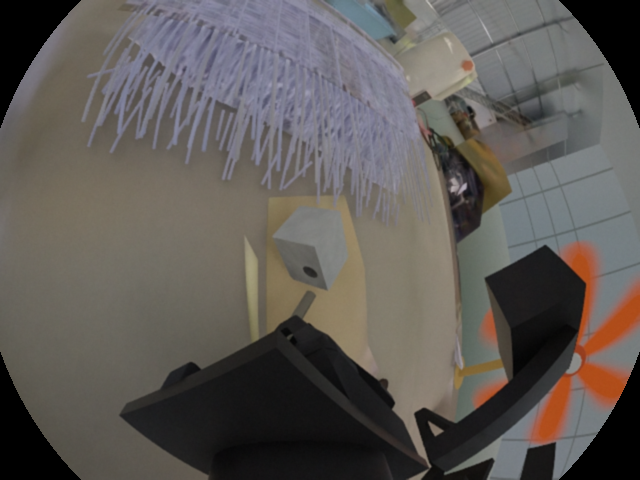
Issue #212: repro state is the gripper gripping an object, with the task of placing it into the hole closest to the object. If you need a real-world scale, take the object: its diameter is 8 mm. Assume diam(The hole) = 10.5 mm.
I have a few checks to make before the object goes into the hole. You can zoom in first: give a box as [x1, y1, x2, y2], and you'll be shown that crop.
[270, 230, 370, 330]
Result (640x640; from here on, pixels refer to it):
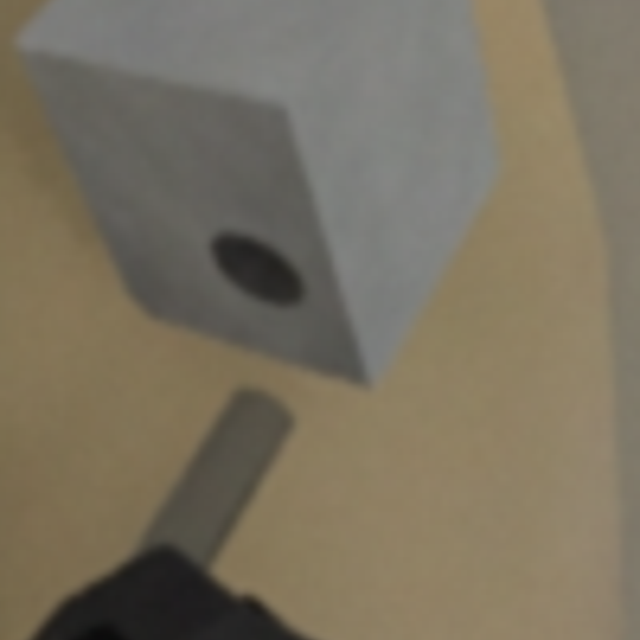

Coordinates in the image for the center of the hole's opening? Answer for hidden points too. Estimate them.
[257, 270]

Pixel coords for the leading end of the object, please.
[264, 408]

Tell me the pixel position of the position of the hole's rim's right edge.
[296, 295]

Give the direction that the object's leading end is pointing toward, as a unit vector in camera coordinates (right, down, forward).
[0.43, -0.61, 0.66]

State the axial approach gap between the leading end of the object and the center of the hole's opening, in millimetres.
12

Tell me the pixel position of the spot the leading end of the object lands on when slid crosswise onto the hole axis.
[206, 345]

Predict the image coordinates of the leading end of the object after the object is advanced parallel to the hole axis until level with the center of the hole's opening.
[311, 333]

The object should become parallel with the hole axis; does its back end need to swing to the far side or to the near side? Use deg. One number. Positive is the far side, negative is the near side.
5

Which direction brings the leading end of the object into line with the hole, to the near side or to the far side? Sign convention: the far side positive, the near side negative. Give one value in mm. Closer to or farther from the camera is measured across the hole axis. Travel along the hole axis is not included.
-6

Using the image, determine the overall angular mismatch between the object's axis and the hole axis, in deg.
5
